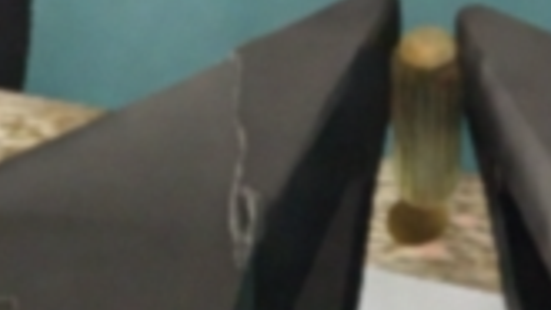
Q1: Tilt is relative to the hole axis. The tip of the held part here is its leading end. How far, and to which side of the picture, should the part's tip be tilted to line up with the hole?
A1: 14° to the right

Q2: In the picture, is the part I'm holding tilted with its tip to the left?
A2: Yes

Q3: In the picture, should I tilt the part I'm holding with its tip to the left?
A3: No

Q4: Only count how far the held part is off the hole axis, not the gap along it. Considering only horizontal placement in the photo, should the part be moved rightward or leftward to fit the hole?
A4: It should be moved leftward.

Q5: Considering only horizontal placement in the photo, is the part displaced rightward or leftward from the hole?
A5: It's displaced rightward.

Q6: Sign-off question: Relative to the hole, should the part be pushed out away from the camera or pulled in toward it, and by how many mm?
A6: Out away from the camera, 3 mm

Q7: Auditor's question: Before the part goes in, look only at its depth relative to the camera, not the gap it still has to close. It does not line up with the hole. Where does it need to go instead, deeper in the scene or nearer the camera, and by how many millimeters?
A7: Deeper in the scene, 3 mm

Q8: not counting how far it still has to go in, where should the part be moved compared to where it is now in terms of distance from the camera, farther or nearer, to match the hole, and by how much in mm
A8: farther, 3 mm

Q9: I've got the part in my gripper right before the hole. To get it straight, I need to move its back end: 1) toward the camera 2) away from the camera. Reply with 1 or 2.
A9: 2
